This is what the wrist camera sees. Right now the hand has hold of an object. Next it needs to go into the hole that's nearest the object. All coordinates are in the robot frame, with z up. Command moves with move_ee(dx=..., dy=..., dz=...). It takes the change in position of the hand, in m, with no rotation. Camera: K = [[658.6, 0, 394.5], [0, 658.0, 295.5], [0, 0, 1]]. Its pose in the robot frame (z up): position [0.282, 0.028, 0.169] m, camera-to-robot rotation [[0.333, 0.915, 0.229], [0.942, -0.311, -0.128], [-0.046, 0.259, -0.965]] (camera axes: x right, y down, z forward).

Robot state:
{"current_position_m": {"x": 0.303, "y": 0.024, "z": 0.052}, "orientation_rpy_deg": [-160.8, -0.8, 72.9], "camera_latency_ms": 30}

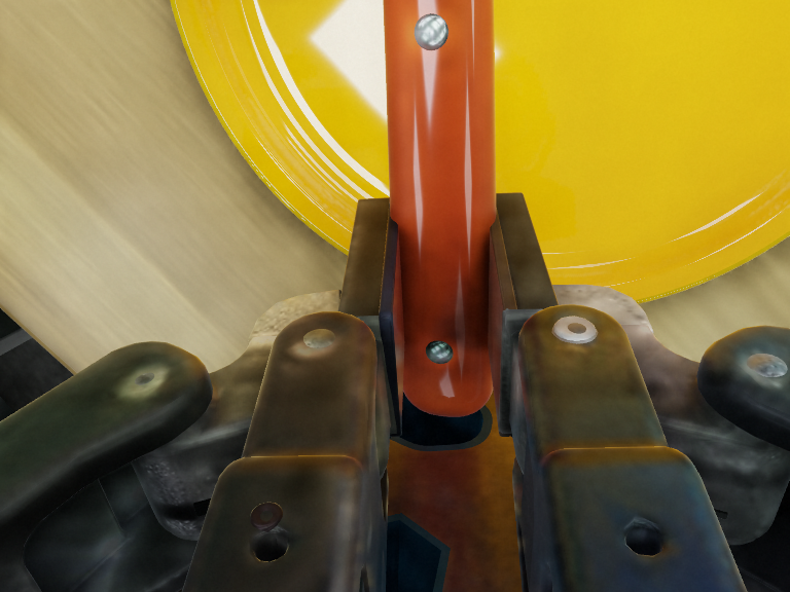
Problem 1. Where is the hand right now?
{"x": 0.303, "y": 0.024, "z": 0.052}

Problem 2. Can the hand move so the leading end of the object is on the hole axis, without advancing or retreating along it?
move_ee(dx=-0.001, dy=-0.003, dz=0.000)
